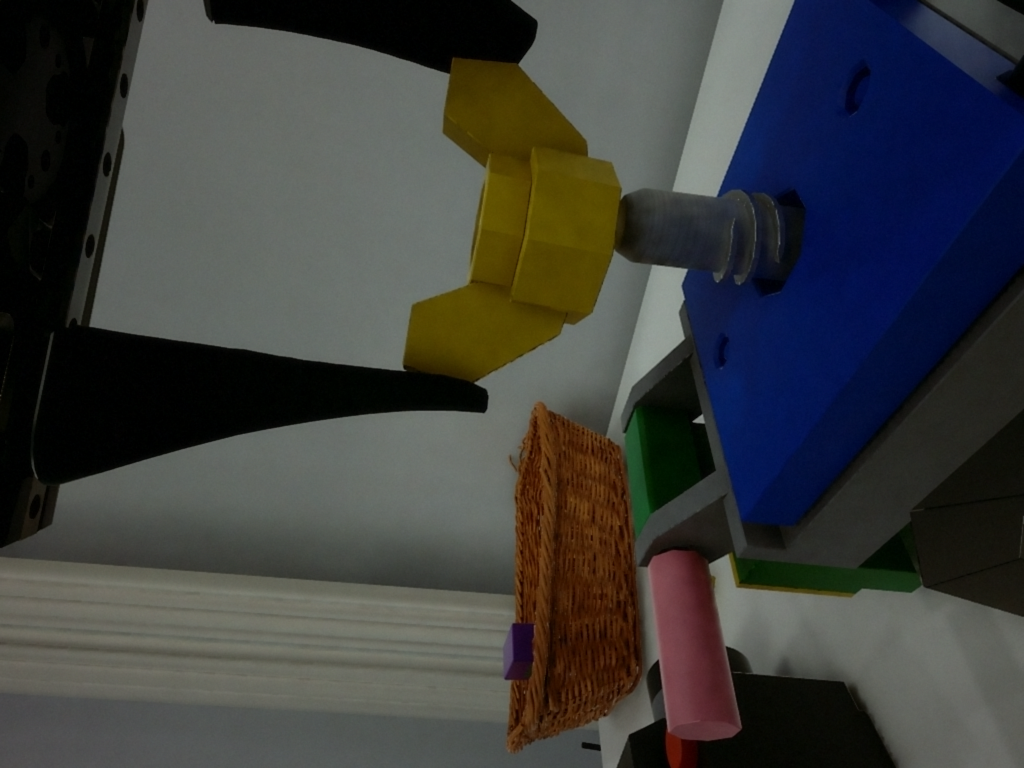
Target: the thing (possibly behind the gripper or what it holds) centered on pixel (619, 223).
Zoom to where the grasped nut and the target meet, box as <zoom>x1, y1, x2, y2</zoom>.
<zoom>360, 110, 660, 410</zoom>
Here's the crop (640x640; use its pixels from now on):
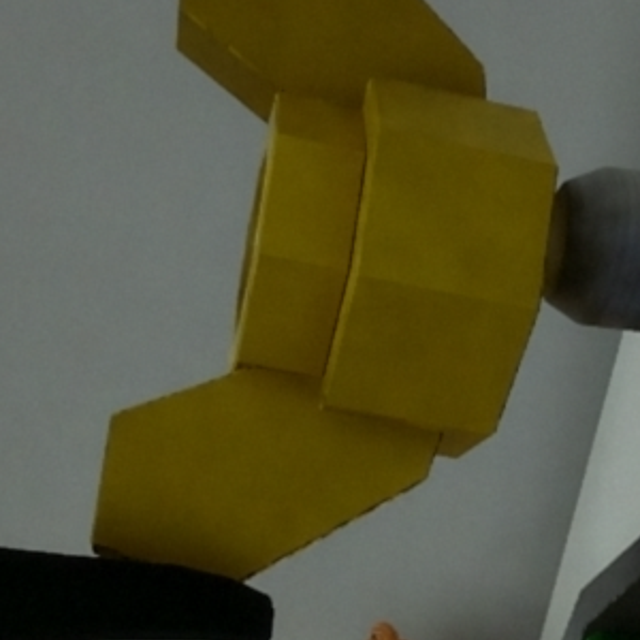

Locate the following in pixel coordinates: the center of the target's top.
x=553, y=242

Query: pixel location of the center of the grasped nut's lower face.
x=500, y=292

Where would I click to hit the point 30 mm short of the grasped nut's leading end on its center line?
x=221, y=237

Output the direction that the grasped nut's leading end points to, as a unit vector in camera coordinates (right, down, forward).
[0.98, 0.16, 0.14]

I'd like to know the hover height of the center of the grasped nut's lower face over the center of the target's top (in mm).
4.1 mm

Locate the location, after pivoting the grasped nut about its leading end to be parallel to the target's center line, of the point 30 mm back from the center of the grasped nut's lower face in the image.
x=219, y=258

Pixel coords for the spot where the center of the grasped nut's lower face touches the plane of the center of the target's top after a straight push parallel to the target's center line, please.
x=538, y=297

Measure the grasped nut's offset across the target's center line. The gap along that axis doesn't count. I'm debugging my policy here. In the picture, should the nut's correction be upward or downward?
Upward

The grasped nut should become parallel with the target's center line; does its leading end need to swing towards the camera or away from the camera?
towards

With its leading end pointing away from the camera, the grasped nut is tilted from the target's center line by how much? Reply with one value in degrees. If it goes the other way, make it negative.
+4

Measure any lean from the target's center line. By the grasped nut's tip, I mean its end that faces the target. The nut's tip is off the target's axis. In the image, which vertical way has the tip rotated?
Down

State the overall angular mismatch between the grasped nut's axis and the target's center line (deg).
6°
